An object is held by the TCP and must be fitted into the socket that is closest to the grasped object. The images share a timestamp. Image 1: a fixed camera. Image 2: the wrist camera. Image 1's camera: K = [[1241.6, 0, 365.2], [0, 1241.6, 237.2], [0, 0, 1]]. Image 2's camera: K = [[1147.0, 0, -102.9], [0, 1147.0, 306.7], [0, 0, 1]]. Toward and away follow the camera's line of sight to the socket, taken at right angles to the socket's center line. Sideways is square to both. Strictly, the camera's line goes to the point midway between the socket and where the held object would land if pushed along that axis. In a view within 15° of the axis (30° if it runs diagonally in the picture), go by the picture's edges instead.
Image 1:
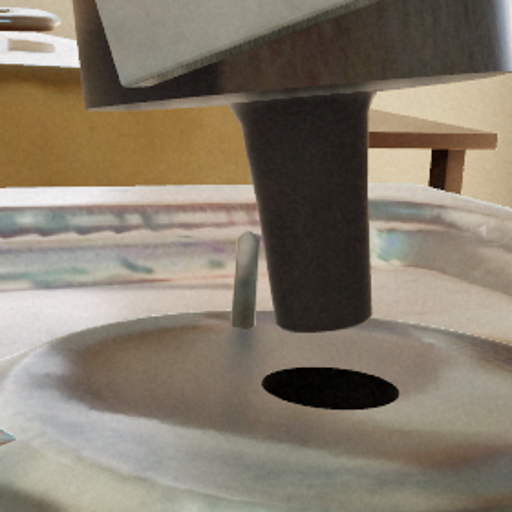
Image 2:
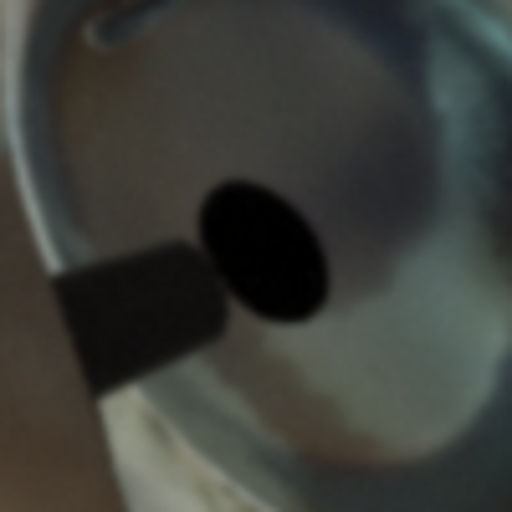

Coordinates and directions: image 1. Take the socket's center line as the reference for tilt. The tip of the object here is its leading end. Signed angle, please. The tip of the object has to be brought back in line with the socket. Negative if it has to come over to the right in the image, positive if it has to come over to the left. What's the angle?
10°
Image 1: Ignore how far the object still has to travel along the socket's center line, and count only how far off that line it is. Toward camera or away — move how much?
1.4 mm away from the camera.
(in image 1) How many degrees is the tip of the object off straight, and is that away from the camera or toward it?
5°, toward the camera
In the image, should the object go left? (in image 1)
No
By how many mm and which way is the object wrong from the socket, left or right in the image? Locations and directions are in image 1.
1.8 mm left
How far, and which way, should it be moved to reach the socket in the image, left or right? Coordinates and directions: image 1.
1.8 mm right
